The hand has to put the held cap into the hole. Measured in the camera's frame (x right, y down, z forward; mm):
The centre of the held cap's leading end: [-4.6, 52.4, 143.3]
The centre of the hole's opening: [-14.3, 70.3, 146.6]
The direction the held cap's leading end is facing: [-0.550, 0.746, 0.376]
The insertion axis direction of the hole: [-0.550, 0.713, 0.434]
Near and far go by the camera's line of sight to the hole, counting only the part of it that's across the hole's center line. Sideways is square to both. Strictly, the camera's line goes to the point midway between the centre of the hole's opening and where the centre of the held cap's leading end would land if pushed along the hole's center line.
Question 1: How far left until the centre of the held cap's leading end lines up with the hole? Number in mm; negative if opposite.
-4.7
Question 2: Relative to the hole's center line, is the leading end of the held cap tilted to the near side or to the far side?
near side
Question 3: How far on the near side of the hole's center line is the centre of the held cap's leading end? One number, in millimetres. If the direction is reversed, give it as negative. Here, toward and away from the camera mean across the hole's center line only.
-4.7
